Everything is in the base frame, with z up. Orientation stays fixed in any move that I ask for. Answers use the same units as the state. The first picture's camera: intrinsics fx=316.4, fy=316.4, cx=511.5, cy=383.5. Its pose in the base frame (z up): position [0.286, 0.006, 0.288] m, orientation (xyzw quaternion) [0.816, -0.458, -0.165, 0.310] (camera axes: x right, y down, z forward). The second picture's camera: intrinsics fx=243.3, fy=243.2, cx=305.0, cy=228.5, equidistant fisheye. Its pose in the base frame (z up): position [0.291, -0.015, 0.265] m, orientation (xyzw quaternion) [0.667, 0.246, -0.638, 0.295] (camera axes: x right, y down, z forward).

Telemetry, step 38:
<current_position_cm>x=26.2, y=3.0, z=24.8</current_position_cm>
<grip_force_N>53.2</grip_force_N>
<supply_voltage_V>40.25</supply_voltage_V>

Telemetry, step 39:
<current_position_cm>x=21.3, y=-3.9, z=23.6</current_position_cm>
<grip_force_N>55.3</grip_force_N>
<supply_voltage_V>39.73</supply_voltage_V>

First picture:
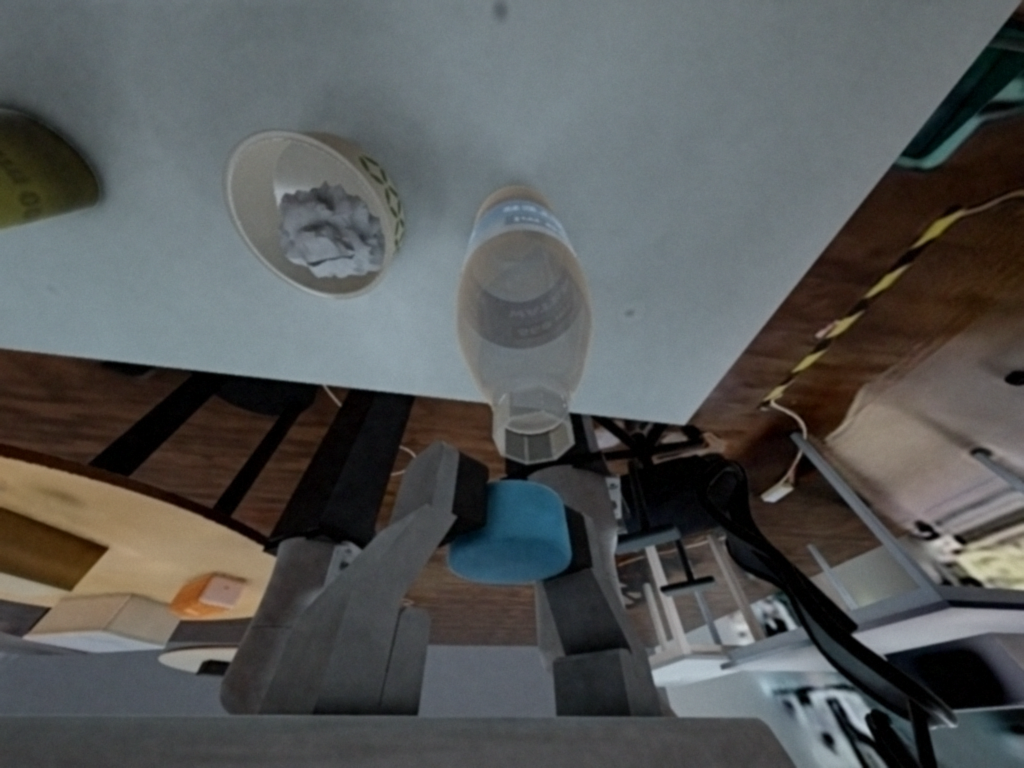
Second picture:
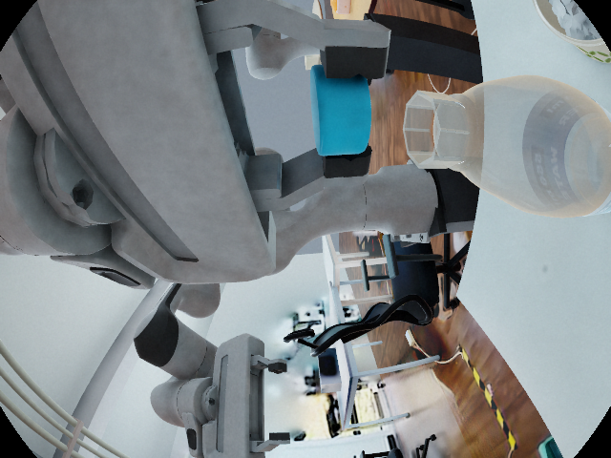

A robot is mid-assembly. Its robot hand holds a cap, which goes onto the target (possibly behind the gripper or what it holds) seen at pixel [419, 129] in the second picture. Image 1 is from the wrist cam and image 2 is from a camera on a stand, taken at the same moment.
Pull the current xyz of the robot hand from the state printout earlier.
x=21.3, y=-3.9, z=23.6

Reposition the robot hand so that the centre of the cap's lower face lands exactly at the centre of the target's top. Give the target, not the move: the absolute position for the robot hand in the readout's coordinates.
x=22.4, y=-4.2, z=21.9

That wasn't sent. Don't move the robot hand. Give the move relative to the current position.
x=0.0, y=0.0, z=0.0
